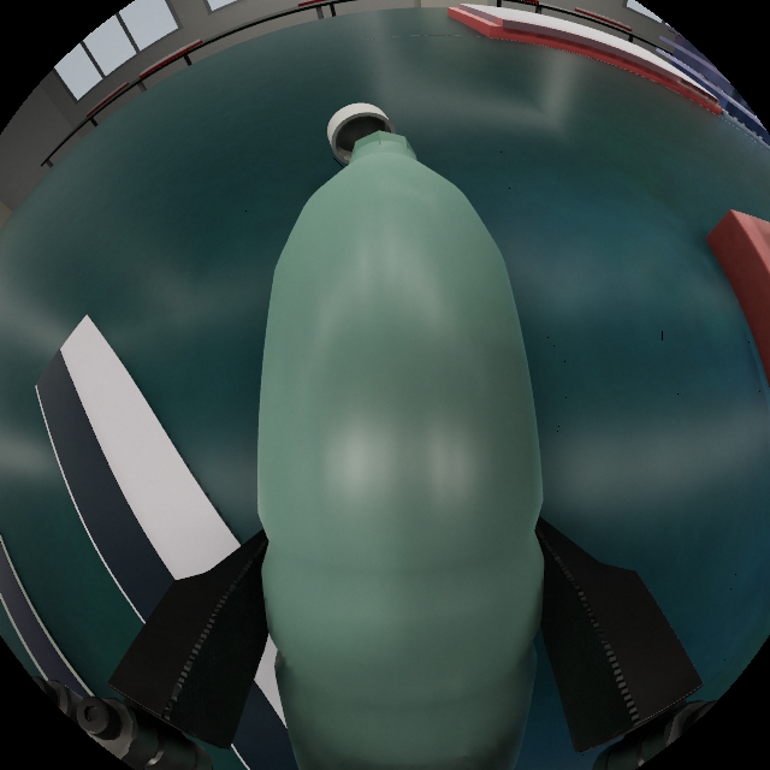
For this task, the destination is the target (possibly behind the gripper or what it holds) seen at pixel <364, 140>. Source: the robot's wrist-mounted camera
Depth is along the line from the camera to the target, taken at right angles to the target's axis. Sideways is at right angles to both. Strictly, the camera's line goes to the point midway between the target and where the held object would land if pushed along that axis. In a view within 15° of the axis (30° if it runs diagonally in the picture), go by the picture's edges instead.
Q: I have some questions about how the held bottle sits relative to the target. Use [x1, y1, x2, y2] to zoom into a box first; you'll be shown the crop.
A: [270, 10, 640, 380]
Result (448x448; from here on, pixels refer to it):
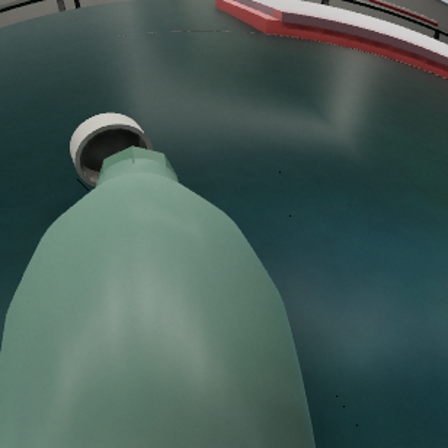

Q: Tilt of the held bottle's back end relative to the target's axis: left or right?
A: left

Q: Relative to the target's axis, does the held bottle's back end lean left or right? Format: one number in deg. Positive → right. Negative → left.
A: -13

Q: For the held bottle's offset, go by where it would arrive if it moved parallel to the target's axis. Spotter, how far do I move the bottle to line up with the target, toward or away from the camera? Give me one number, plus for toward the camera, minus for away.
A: -7 mm

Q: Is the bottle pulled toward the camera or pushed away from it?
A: pulled
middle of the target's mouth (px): x=114, y=157
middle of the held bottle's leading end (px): x=136, y=178
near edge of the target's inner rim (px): x=99, y=132
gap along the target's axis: 32 mm
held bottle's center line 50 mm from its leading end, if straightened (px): x=191, y=281
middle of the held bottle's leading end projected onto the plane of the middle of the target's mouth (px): x=115, y=142
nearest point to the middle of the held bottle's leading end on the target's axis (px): x=135, y=196
